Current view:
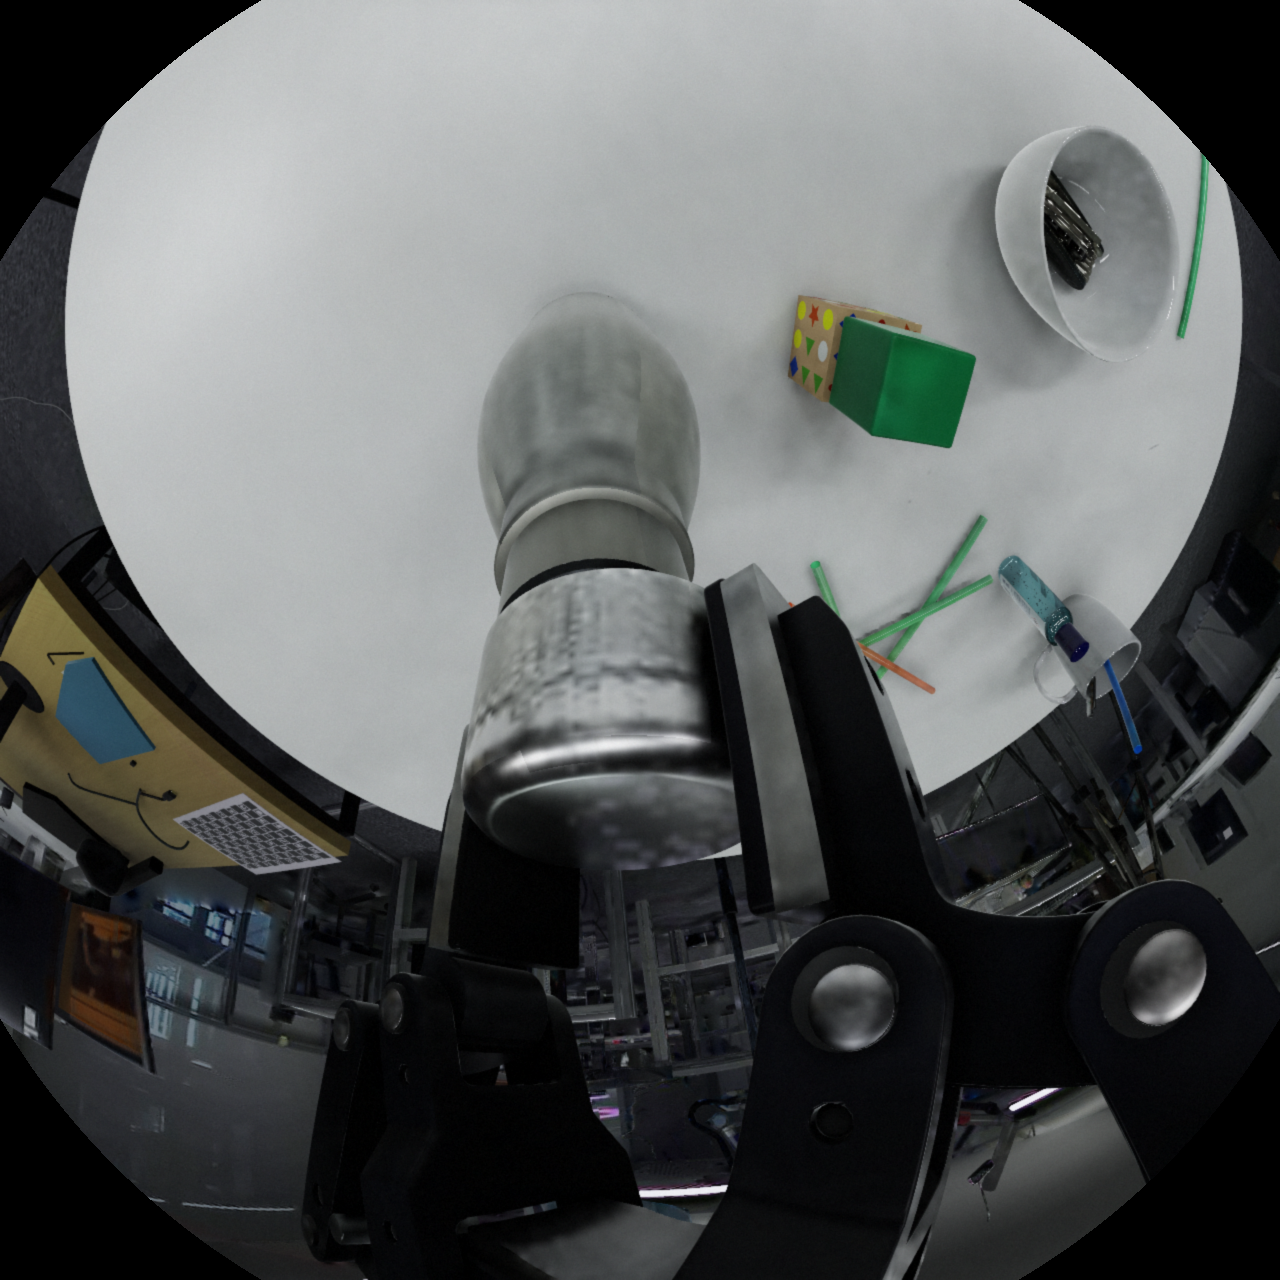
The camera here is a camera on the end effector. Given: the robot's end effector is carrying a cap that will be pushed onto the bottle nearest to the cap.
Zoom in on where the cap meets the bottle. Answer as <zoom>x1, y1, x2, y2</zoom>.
<zoom>390, 530, 820, 960</zoom>
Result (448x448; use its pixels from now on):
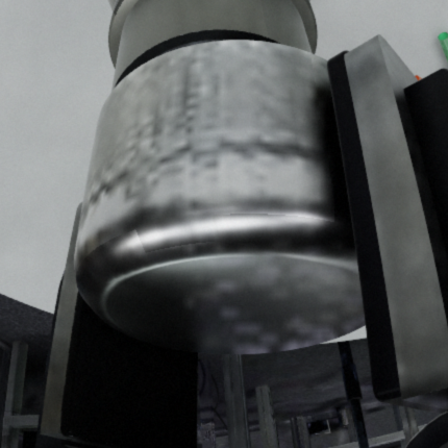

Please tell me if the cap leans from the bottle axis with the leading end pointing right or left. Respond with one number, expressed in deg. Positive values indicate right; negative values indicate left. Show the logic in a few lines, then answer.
Leading end at (236, 139)
20 mm back along its center line: (239, 267)
If it were straight, that would be at (249, 259)
The difference has a component of 9.7 px left
At about 8.43 px/mm, that's 9.7 / 8.43 = 1.2 mm
Its rear end leans asin(1.2 / 20) = 3° that way, so its leading end points right
So: 3

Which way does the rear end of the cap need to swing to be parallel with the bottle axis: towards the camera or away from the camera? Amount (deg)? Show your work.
If it were straight, the cap would be seen about 45° from end-on
It's seen about 50° from end-on
Its rear end leans 50 - 45 = 5° away from the camera, so its leading end points towards the camera
So: towards, 5°

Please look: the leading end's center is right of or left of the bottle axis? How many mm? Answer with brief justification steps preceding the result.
Leading end at (236, 139), bottle at (217, 121)
Gap along the axis ≈ 3.7 mm
Pushed straight on, it lands at (235, 121)
Its miss has a component of 17.3 px right
Scale that way ≈ 6.81 px/mm
Offset = 17.3 / 6.81 = 2.5 mm
So: right, 2.5 mm
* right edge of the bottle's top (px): (326, 112)
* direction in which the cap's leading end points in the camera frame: [-0.04, -0.74, 0.67]
